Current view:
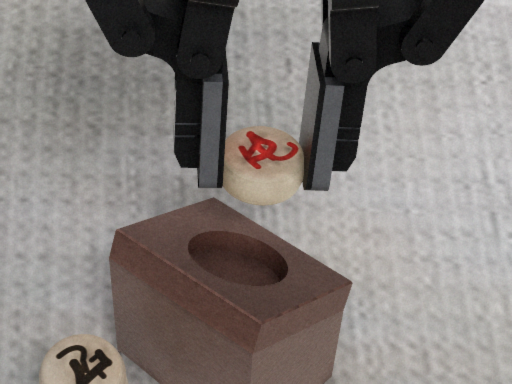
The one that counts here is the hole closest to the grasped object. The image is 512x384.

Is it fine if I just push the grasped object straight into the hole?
No. Swing the grasped object's tail end 7° right and 18° away from the camera, pivoting on its leading end. Shift the grasped object 2.9 mm toward the camera. Then guide it straight in.

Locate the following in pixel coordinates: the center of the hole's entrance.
(238, 257)

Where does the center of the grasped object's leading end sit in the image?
(259, 179)

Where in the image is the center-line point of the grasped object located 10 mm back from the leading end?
(262, 153)

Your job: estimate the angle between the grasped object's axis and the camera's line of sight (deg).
48

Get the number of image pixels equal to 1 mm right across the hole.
3.4

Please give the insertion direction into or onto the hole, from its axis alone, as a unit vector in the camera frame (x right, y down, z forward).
[-0.25, 0.87, 0.43]

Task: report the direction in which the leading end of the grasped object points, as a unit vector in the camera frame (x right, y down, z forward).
[-0.08, 0.73, 0.68]

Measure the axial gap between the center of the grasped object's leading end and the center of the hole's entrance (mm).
24.8

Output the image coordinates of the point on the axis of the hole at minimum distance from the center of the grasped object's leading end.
(259, 184)

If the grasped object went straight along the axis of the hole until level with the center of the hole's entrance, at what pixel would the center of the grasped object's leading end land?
(238, 252)
